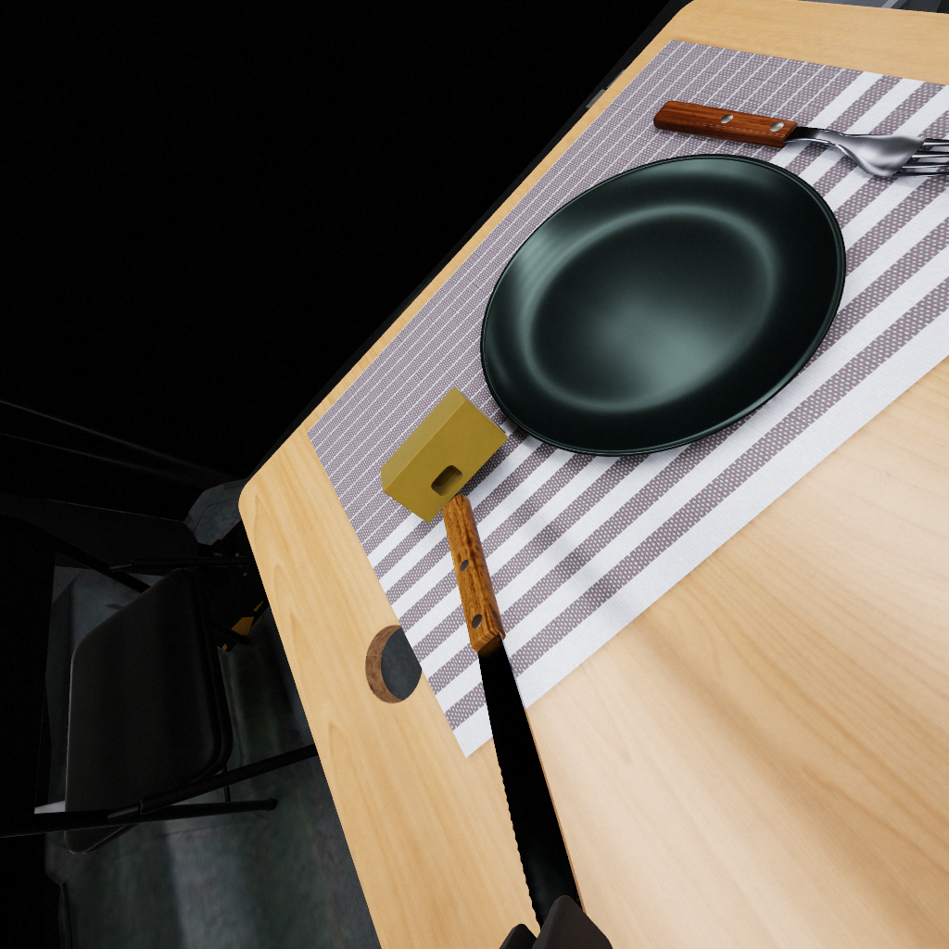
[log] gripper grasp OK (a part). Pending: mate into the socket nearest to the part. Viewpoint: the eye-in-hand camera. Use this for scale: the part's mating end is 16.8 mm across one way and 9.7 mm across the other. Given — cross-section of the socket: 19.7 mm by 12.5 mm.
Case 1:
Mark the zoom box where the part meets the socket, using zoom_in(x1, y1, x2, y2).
zoom_in(360, 410, 510, 560)
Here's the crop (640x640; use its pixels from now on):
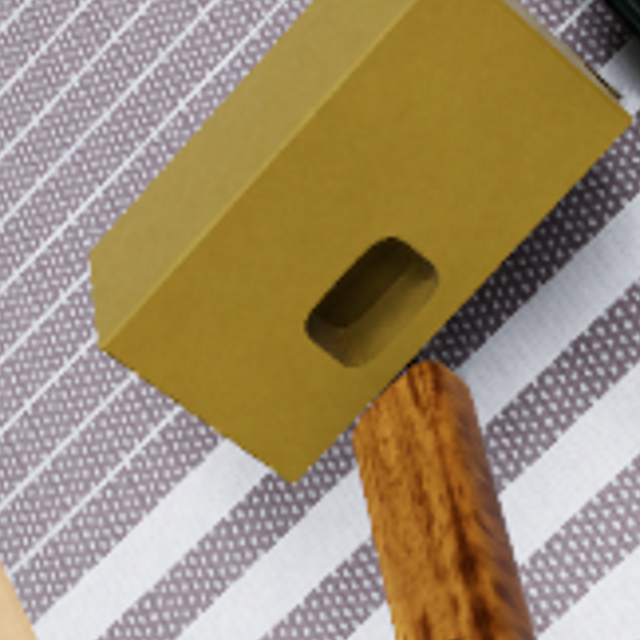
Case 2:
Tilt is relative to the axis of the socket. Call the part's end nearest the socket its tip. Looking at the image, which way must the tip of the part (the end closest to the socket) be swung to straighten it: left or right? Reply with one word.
left
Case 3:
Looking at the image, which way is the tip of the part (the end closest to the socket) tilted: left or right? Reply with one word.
right
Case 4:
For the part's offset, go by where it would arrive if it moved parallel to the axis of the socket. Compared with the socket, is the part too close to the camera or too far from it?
Too far
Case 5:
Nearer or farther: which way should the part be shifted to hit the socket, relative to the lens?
Nearer
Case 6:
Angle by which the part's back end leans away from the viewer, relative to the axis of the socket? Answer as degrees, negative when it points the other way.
+5
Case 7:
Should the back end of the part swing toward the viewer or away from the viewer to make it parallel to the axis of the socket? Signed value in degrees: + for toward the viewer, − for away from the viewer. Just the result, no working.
+5
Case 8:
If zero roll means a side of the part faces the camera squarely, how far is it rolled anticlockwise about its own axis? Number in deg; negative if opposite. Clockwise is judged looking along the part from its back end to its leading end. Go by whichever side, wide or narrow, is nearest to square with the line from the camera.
+35
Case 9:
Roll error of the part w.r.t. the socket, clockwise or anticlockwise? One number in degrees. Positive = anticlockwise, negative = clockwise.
+1
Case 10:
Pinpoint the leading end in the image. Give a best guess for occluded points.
[407, 401]
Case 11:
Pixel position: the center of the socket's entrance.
[372, 303]
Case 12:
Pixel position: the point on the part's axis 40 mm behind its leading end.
[455, 587]
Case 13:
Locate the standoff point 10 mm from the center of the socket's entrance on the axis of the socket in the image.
[384, 332]
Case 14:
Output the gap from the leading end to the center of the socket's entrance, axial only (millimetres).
19 mm
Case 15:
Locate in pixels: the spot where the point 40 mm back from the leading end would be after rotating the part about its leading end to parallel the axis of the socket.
[471, 555]
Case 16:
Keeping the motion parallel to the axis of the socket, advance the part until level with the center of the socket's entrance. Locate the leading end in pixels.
[383, 343]
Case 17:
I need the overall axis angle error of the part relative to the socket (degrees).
7°
